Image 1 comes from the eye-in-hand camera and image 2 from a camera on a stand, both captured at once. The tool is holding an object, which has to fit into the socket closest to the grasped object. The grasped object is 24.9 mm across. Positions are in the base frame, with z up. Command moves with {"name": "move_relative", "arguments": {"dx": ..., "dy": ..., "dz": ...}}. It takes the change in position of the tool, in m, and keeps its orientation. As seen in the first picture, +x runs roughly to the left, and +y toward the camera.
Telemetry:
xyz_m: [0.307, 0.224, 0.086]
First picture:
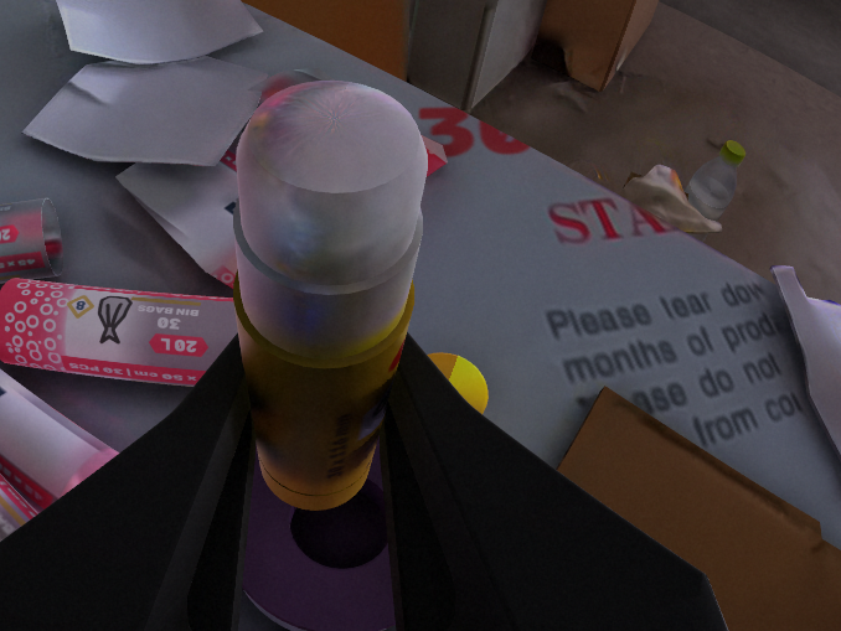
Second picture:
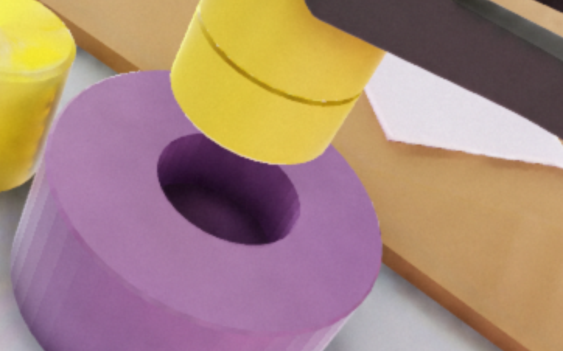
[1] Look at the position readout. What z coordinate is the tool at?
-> 0.086
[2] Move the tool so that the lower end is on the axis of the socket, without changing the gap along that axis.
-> {"name": "move_relative", "arguments": {"dx": -0.008, "dy": 0.008, "dz": 0.000}}
